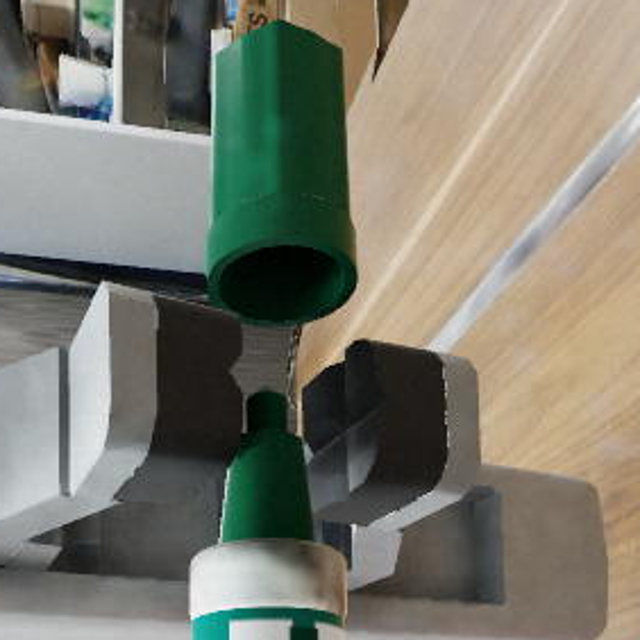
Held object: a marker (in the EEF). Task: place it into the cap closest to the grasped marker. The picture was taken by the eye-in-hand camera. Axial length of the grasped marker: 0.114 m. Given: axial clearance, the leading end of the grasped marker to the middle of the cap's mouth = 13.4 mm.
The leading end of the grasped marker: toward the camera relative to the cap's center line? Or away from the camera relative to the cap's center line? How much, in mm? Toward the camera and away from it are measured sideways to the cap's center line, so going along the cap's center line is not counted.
toward, 3.3 mm

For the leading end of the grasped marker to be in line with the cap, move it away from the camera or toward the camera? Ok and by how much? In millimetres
away, 3.3 mm

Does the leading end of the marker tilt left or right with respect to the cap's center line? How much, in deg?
right, 1°

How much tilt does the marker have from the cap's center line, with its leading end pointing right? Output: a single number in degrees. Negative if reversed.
1

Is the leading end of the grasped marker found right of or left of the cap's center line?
left

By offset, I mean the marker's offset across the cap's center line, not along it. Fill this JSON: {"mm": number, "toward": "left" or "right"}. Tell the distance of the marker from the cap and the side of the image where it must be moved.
{"mm": 1.9, "toward": "right"}
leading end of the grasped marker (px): (266, 384)
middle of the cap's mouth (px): (281, 286)
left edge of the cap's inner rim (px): (217, 289)
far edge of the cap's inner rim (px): (281, 321)
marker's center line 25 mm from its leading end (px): (267, 604)
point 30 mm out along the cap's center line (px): (287, 537)
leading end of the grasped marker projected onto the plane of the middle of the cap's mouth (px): (264, 269)
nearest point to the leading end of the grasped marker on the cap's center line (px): (283, 396)
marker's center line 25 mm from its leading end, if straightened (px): (271, 605)
